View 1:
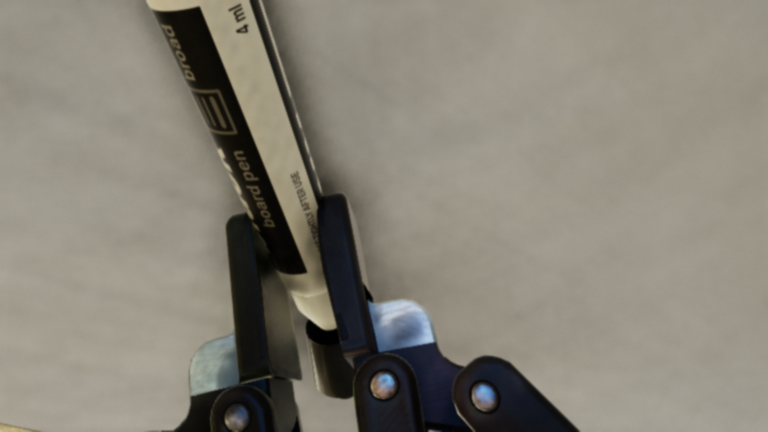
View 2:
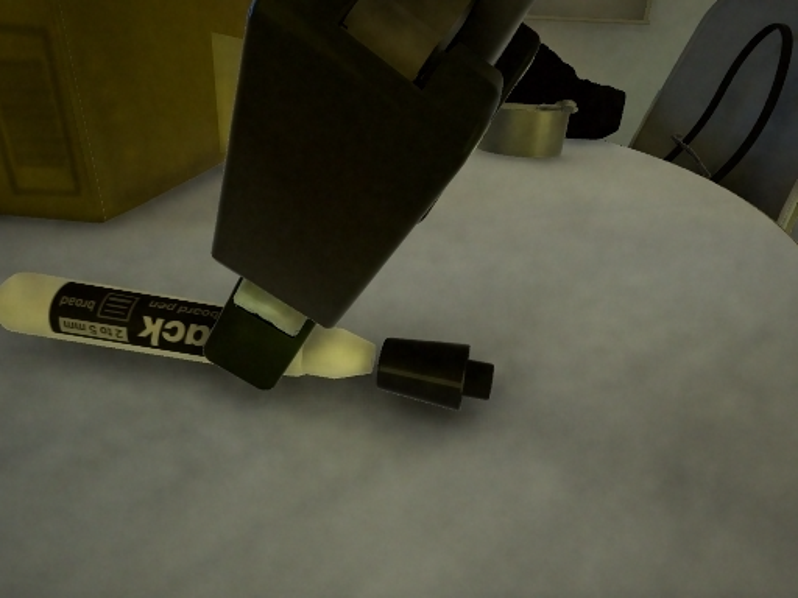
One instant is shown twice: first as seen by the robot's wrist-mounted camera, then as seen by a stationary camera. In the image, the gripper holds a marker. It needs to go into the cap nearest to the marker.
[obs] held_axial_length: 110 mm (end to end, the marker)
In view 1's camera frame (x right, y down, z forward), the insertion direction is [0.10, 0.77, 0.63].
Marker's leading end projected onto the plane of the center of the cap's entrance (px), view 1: [332, 326]

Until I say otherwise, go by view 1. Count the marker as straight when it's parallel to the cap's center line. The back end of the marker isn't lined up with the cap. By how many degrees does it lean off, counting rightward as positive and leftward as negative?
-5°

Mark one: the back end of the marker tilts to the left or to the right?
left
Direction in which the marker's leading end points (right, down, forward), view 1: [0.17, 0.73, 0.66]
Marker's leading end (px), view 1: [331, 318]
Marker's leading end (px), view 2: [373, 359]
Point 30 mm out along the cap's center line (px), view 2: [285, 345]

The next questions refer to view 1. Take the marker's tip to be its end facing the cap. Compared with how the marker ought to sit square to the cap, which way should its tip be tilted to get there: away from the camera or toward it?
Toward it

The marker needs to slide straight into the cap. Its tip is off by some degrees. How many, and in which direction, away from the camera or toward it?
2 degrees, away from the camera.

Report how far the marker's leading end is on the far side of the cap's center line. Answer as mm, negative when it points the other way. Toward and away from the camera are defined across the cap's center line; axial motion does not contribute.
0
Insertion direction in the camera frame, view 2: [0.97, 0.15, -0.18]
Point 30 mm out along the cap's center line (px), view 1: [312, 248]
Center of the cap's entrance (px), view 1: [331, 325]
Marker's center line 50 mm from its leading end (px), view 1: [277, 181]
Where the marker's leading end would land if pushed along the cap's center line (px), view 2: [385, 361]
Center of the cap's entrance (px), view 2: [384, 363]
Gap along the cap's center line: 3 mm

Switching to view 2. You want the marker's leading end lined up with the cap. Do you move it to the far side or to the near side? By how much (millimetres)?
0 mm
